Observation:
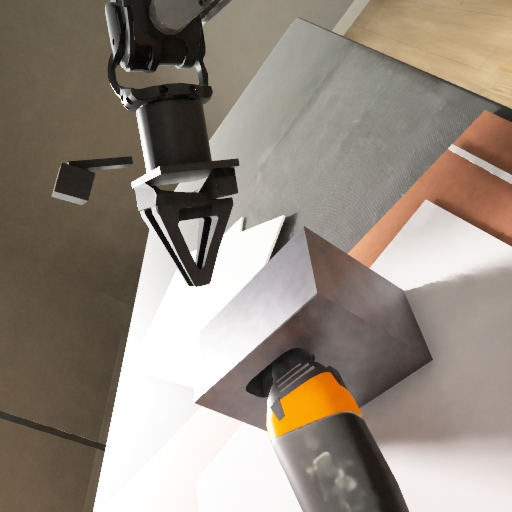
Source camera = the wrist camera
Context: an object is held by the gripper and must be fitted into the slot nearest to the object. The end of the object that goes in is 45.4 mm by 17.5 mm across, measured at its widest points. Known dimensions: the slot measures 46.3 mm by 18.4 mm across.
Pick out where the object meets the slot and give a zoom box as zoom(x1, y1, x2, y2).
zoom(120, 212, 420, 512)
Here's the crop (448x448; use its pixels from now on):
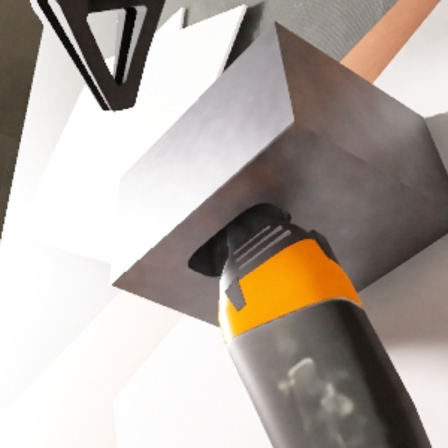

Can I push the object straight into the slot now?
No. Tilt the object's back end 12° left, pivoting on its leading end. Turn it 9° counterclockwise, as seen from its back end. Shift the object 8 mm left and 7 mm farther from the camera. Then slide it straight in.

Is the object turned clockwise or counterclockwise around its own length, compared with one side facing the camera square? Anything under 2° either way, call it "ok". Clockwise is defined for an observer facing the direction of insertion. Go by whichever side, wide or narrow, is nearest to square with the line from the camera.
counterclockwise

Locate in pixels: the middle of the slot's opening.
[237, 241]

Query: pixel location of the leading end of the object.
[258, 242]

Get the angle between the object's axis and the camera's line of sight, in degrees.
53°

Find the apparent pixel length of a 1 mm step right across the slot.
2.8

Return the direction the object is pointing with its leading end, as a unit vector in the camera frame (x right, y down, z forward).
[-0.24, -0.56, 0.79]

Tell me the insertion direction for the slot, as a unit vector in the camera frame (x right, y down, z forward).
[-0.03, -0.62, 0.79]

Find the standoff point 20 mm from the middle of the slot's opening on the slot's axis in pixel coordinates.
[241, 290]

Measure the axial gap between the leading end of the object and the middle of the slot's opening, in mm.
6 mm

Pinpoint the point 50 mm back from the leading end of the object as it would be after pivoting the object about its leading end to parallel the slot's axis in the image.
[274, 384]

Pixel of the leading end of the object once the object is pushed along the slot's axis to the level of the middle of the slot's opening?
[256, 228]
